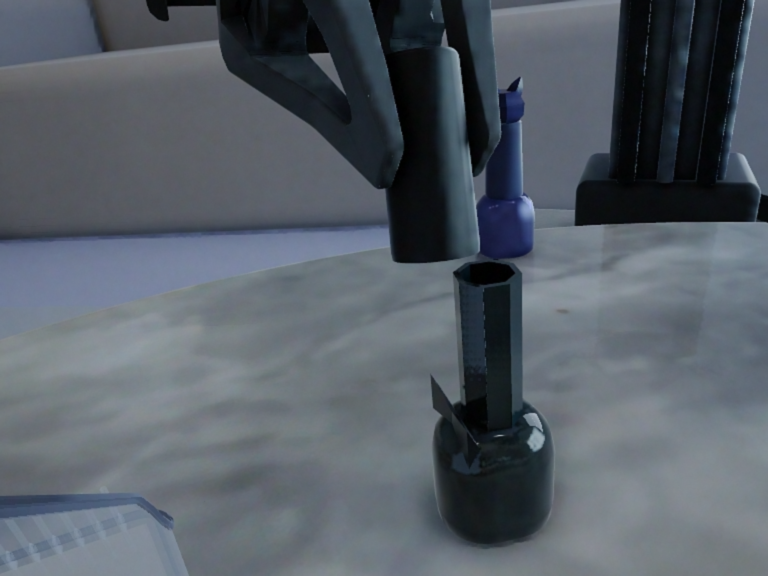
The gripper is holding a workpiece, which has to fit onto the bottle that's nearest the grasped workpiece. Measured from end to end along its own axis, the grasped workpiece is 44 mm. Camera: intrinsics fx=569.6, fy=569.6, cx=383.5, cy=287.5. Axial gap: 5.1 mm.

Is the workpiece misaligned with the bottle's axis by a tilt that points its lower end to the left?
no
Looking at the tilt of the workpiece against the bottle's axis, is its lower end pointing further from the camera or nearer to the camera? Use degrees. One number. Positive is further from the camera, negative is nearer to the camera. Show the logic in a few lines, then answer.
If it were straight, the workpiece would be seen about 67° from end-on
It's seen about 81° from end-on
Its tail end leans 81 - 67 = 14° further from the camera, so its lower end points nearer to the camera
Answer: -14
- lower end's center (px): (435, 255)
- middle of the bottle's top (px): (486, 272)
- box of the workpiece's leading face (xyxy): [391, 247, 480, 263]
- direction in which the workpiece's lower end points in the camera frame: [0.12, 0.97, 0.20]
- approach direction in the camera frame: [0.10, 0.89, 0.44]
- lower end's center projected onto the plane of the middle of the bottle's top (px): (436, 274)
